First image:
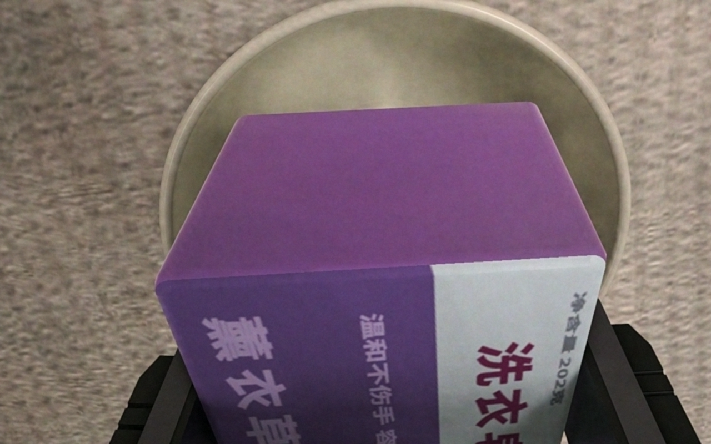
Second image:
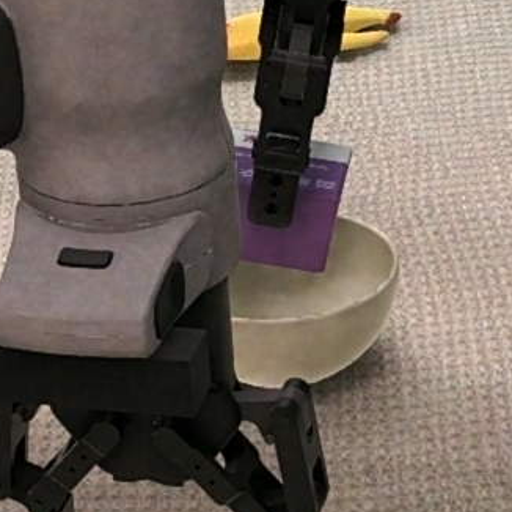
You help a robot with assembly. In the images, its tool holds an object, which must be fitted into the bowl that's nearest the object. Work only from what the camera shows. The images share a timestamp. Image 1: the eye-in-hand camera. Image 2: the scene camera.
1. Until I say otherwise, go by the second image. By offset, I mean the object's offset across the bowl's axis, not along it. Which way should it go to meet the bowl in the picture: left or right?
Right
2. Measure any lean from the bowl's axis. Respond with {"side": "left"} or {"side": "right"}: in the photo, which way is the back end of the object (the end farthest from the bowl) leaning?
{"side": "right"}
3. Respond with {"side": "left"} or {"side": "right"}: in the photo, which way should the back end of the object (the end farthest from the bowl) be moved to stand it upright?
{"side": "left"}
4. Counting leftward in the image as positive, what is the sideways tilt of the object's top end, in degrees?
-12°
